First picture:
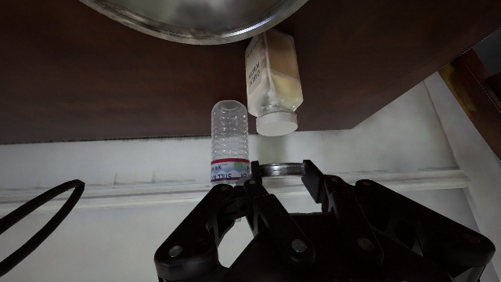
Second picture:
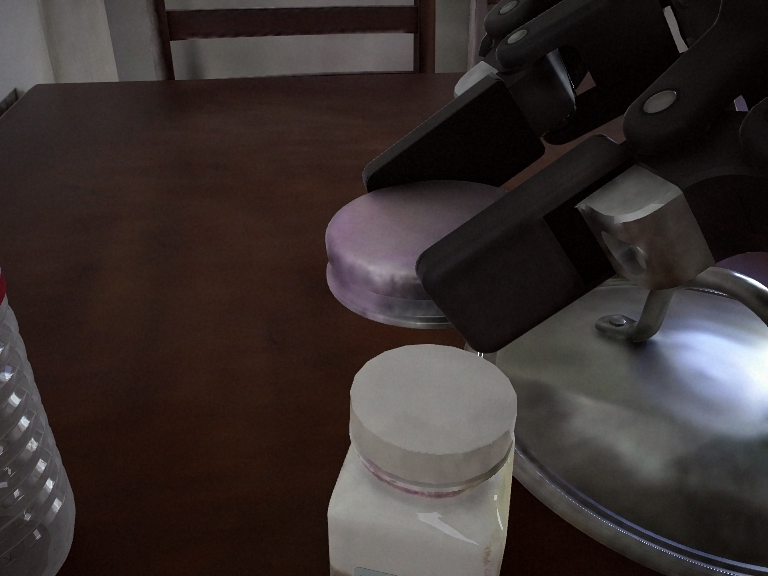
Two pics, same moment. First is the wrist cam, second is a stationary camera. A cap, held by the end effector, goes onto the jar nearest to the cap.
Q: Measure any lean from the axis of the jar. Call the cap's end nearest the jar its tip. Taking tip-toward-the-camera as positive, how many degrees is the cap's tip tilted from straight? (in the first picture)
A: 5 degrees

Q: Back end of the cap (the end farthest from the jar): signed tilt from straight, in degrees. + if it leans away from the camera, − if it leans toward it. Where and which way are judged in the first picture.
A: 5°

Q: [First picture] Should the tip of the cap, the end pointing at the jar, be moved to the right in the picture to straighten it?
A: No

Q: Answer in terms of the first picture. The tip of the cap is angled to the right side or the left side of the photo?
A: It is angled to the right side.

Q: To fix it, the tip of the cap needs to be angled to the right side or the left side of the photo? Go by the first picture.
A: It needs to be angled to the left side.

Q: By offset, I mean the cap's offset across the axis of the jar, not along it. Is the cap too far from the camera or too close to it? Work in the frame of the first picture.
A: Too far from the camera, by 2.0 mm.

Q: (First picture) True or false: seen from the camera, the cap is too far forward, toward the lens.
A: False

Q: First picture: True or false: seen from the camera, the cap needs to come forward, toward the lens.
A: True
